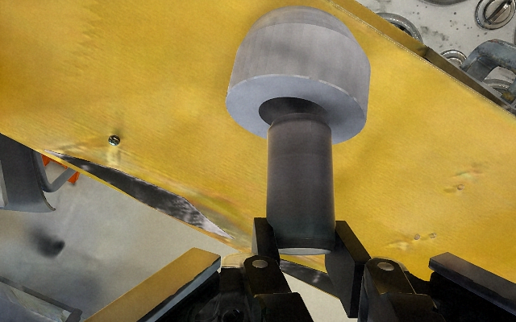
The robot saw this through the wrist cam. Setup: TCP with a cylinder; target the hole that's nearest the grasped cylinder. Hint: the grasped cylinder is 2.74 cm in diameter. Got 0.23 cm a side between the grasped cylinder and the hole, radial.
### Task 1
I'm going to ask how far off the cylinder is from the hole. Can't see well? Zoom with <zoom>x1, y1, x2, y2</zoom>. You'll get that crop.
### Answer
<zoom>170, 30, 410, 270</zoom>
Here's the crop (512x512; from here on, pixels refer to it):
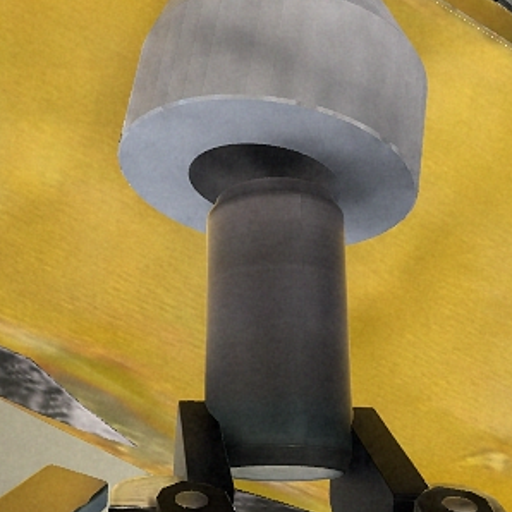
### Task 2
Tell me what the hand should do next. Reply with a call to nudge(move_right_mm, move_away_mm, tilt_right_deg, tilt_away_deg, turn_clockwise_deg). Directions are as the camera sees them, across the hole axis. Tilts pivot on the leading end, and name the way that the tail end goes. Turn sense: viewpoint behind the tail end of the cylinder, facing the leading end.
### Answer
nudge(-2.8, 2.5, -9, -3, 0)
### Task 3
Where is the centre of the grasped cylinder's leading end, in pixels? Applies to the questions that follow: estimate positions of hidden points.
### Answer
(274, 202)
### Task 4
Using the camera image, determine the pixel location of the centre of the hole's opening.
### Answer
(263, 185)
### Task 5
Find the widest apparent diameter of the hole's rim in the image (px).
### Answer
154
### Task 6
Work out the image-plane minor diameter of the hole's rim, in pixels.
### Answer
75
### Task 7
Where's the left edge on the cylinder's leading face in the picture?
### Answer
(213, 202)
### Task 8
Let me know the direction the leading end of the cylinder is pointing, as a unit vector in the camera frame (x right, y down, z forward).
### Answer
[0.02, -0.94, 0.33]
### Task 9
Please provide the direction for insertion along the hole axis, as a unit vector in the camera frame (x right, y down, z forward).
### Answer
[0.18, -0.91, 0.37]
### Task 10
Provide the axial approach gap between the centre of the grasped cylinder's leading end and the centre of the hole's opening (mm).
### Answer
5.0
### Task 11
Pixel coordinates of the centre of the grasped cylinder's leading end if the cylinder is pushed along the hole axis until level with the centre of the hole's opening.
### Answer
(278, 181)
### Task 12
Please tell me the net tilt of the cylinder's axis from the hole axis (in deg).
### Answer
10
